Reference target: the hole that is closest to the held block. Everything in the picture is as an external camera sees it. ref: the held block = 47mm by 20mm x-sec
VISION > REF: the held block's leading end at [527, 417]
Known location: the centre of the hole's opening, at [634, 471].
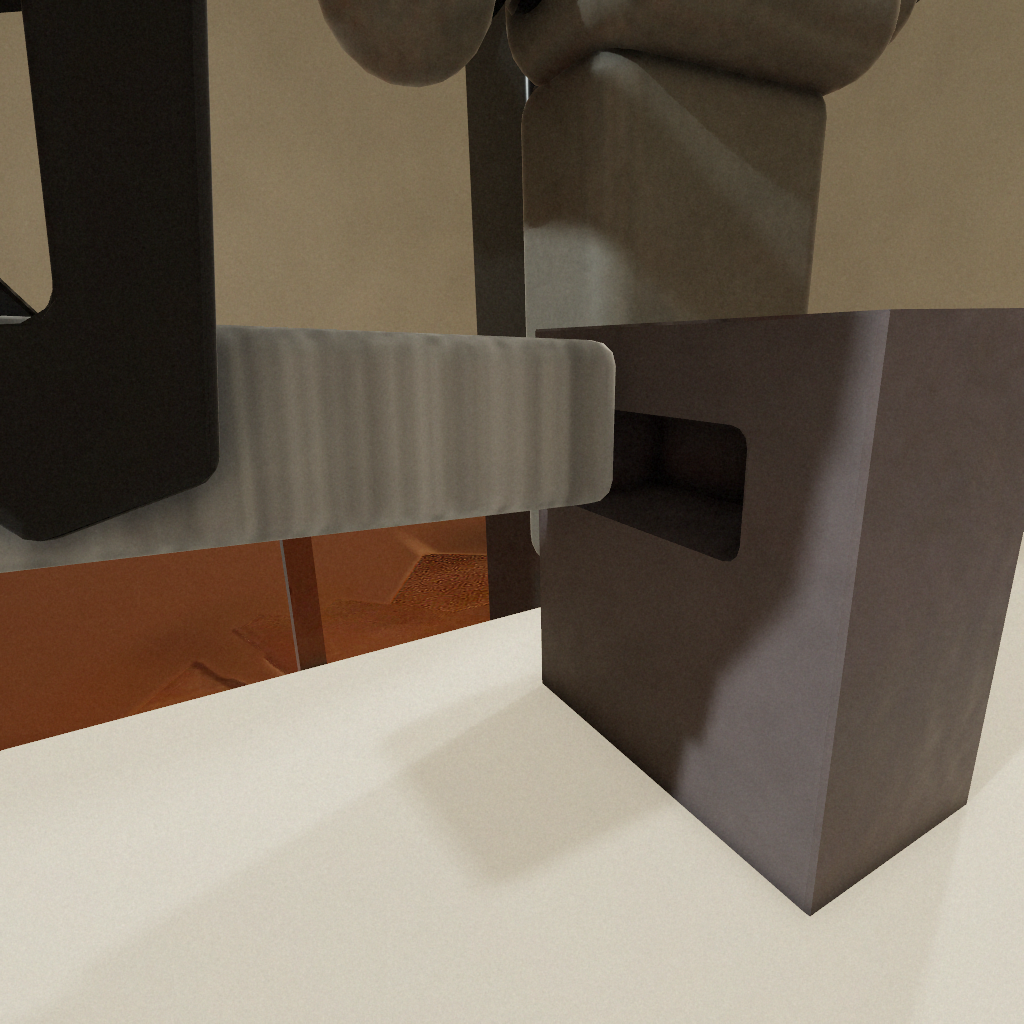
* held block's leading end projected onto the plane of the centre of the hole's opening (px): [637, 406]
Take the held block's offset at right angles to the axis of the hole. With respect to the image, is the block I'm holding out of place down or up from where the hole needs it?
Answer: up
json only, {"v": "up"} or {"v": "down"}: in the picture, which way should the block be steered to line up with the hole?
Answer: {"v": "down"}
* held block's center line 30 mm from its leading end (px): [331, 423]
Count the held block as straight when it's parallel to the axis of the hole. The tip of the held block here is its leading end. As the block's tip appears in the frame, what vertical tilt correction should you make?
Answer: Tip tilted up
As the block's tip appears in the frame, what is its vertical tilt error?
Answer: Tip tilted down
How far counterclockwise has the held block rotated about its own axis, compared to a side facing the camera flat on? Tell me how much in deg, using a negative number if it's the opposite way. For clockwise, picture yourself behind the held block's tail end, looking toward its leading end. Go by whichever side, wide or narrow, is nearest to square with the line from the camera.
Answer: -3
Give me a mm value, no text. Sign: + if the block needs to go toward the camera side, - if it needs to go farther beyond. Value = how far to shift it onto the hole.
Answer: -3
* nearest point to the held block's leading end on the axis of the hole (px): [528, 488]
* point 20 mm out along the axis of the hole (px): [537, 487]
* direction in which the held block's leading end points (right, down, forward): [0.87, -0.10, 0.48]
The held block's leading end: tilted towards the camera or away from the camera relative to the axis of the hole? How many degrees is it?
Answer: away, 1°
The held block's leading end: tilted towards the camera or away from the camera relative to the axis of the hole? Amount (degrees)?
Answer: away, 1°
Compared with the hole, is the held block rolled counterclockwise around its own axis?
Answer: yes
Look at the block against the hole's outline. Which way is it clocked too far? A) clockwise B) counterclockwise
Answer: B
